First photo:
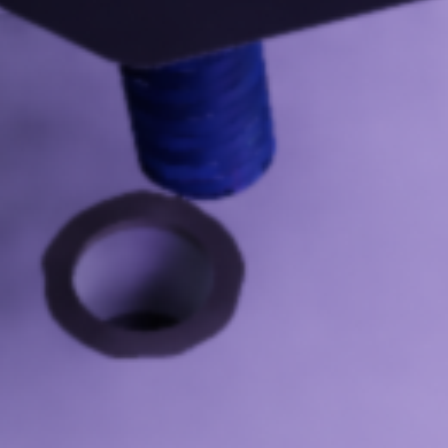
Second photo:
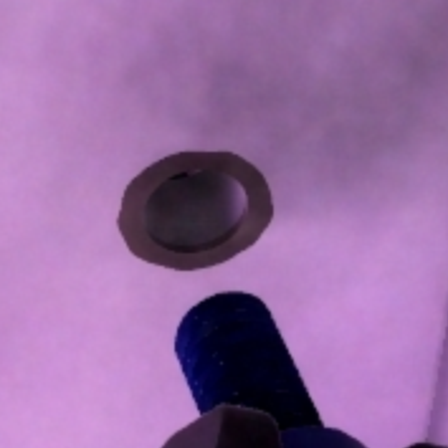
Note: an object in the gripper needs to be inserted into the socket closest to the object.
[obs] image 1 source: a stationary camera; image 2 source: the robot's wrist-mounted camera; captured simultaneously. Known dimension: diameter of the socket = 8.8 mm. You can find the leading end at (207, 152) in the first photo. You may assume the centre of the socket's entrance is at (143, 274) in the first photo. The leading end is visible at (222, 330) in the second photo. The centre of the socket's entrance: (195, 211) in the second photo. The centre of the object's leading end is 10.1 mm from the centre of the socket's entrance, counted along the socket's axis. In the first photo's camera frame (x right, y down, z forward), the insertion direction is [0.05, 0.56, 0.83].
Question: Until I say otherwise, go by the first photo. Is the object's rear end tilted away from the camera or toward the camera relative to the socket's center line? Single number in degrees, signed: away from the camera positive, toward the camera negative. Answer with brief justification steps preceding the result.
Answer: Leading end at (207, 152)
10 mm back along its center line: (186, 36)
If it were straight, that would be at (211, 35)
The difference has a component of 0.5 px away from the camera
At about 13.35 px/mm, that's 0.5 / 13.35 = 0.0 mm
Its rear end leans asin(0.0 / 10) = 0° that way
So: 0
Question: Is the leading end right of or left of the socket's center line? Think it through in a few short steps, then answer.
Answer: Leading end at (207, 152), socket at (143, 274)
Gap along the axis ≈ 10.1 mm
Pushed straight in, it lands at (203, 257)
Its miss has a component of 59.3 px right
Scale that way ≈ 16.05 px/mm
Offset = 59.3 / 16.05 = 3.7 mm
So: Right
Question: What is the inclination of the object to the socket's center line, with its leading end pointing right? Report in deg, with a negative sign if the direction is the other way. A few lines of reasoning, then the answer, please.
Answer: Leading end at (207, 152)
10 mm back along its center line: (186, 36)
If it were straight, that would be at (211, 35)
The difference has a component of 24.9 px left
At about 18.07 px/mm, that's 24.9 / 18.07 = 1.4 mm
Its rear end leans asin(1.4 / 10) = 8° that way, so its leading end points right
So: 8
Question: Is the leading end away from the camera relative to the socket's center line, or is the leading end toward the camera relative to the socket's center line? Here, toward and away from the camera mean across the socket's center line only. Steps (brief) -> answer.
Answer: The first photo: leading end at (207, 152), socket at (143, 274)
The second photo: leading end at (222, 330), socket at (195, 211)
Let g be the gap along the axis, d the offset away from the first photo's camera, and s the offset to the right in the first photo
s ≈ 3.7 mm
In the first photo it looks 7.2 mm out along the axis: 0.6 g + 0.8 d - 0.02 s = 7.2
In the second photo it looks -0.5 mm across the axis (right is positive): 0.88 d - 0.47 s = -0.5
Solving: g = 10.2 mm, d = 1.4 mm
So: Away
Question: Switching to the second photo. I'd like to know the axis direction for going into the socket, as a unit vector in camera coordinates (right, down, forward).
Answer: [-0.20, -0.56, 0.81]
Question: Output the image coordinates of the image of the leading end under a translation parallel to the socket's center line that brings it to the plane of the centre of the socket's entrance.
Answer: (199, 247)
